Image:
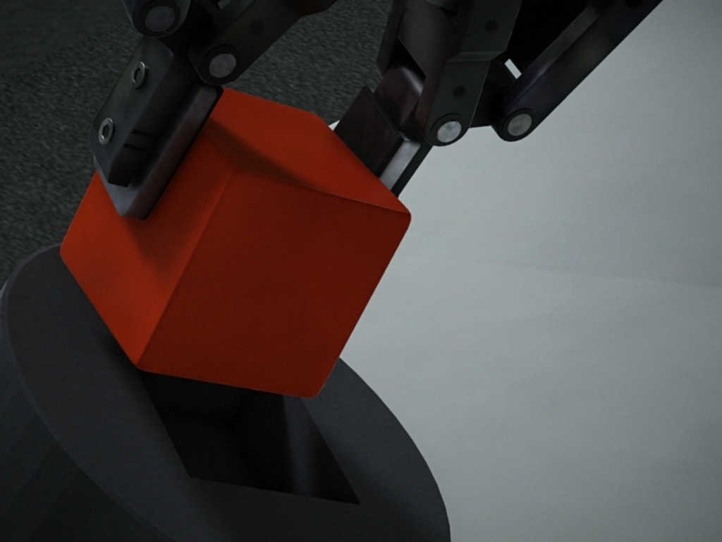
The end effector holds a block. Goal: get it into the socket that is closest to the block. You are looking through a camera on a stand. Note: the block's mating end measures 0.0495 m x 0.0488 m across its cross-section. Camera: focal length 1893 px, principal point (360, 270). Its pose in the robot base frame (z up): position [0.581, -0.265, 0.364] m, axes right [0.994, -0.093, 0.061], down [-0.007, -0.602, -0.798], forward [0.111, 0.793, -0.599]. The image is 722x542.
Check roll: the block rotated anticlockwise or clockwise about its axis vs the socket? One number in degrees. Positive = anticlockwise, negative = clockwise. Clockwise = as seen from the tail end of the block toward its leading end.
-2

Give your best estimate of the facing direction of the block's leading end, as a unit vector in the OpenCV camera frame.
[-0.45, 0.83, 0.32]

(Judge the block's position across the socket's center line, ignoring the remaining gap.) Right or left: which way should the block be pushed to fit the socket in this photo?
It should be pushed to the right.

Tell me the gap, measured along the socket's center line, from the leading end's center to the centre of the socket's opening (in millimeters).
13 mm

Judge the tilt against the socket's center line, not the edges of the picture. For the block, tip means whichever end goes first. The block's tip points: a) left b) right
b

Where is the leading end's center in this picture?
(185, 326)

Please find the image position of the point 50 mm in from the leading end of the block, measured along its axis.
(280, 140)

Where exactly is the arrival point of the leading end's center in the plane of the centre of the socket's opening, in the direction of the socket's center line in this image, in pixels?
(157, 366)

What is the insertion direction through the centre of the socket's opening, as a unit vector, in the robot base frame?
[-0.51, -0.09, -0.85]

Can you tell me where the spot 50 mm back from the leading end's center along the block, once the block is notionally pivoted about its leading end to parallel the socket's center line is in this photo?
(304, 161)

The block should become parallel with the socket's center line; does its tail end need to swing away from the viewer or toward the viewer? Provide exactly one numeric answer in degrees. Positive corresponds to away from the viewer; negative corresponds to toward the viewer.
-4

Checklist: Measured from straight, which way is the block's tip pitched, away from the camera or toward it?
The tip is pitched 4° toward the camera.

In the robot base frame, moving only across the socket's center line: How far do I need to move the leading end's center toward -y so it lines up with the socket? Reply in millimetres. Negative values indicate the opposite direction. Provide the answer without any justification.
+5

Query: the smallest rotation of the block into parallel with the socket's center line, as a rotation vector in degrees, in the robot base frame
[6, 6, -4]

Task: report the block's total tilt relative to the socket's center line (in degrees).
9°
